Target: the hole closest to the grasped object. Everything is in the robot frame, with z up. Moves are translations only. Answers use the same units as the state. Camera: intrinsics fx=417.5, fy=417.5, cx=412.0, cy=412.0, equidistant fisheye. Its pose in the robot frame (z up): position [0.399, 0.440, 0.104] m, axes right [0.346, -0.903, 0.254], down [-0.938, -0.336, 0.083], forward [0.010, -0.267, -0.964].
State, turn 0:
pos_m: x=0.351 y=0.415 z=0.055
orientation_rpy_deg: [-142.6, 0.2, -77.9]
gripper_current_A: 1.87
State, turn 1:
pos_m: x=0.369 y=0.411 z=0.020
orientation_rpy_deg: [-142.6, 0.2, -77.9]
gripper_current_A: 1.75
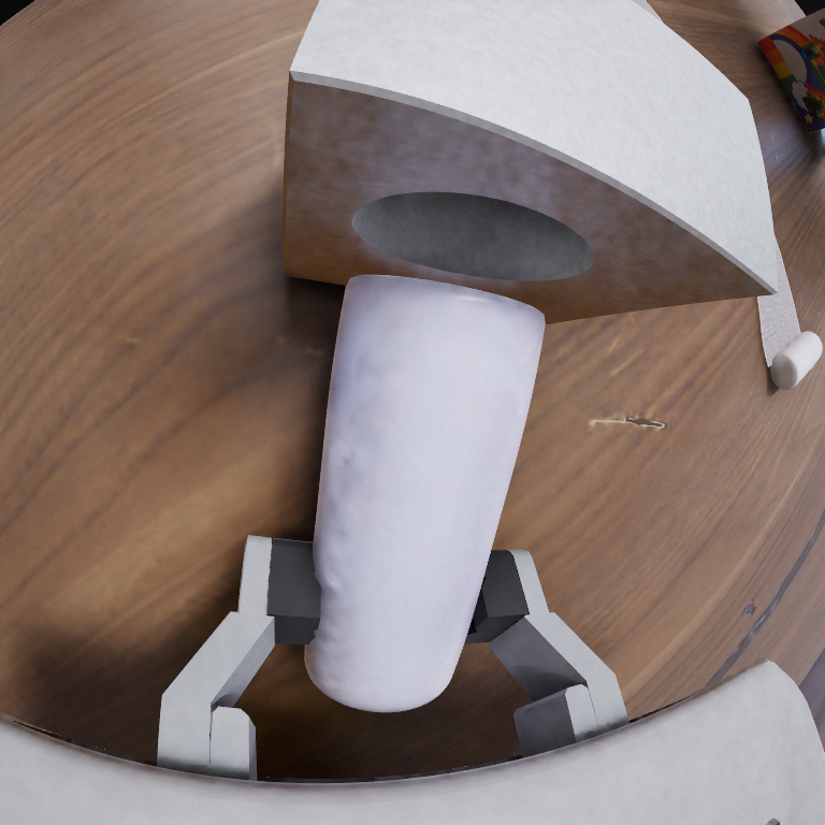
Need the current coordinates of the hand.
x=0.369 y=0.411 z=0.020
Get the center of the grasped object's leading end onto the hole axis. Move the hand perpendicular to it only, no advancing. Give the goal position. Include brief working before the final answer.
Now at x=0.369 y=0.411 z=0.020
Move by x=0.000 y=0.000 z=0.010
x: 0.369 + 0.000 = 0.369
y: 0.411 + 0.000 = 0.411
z: 0.020 + 0.010 = 0.030
Final answer: x=0.369 y=0.411 z=0.030
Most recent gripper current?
1.75 A
